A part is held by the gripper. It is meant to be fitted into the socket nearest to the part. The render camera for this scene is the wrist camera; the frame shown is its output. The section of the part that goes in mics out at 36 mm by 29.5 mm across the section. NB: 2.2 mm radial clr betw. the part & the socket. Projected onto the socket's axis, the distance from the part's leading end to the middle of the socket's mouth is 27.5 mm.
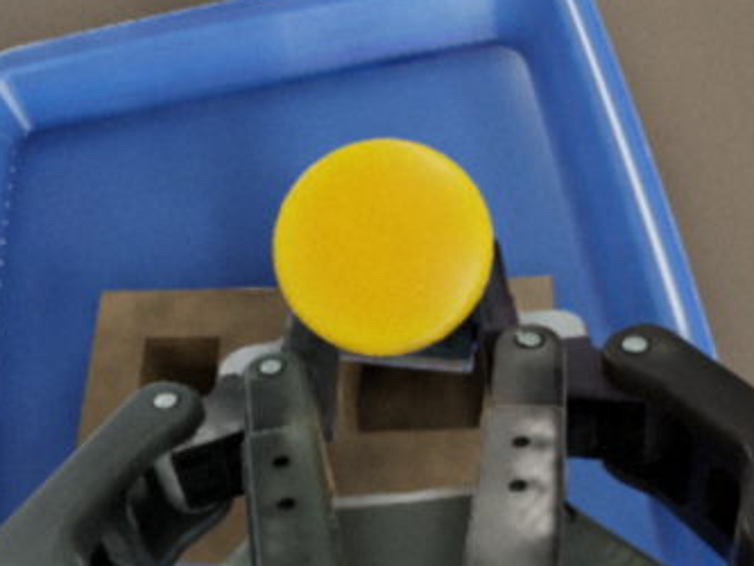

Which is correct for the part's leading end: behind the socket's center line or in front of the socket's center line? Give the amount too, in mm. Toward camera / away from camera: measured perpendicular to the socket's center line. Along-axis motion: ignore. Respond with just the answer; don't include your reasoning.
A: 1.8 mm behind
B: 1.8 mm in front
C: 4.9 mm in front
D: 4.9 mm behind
D
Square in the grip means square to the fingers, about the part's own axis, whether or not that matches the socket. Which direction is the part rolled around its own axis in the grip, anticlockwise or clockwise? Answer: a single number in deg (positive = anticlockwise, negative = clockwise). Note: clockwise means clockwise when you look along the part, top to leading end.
-13
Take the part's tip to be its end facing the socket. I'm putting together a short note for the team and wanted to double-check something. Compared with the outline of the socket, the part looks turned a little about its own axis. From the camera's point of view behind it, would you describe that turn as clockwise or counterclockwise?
Clockwise
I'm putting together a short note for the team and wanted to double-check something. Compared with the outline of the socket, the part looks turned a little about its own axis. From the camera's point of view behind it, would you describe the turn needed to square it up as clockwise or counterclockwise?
Counterclockwise
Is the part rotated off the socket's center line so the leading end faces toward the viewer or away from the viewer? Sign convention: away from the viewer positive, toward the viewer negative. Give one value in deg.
+15
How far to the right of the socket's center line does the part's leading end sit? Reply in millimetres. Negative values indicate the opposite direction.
+4.5
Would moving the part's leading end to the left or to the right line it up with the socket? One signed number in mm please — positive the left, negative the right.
+4.5
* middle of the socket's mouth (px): x=413, y=372
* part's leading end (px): x=413, y=312
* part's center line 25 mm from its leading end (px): x=405, y=295
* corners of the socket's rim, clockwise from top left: x=343, y=318, x=484, y=313, x=488, y=428, x=338, y=431
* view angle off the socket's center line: 21 deg
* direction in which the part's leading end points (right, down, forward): [0.12, 0.35, 0.93]
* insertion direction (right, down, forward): [0.15, 0.57, 0.81]
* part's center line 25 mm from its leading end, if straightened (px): x=402, y=268
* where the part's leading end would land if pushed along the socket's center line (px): x=424, y=352
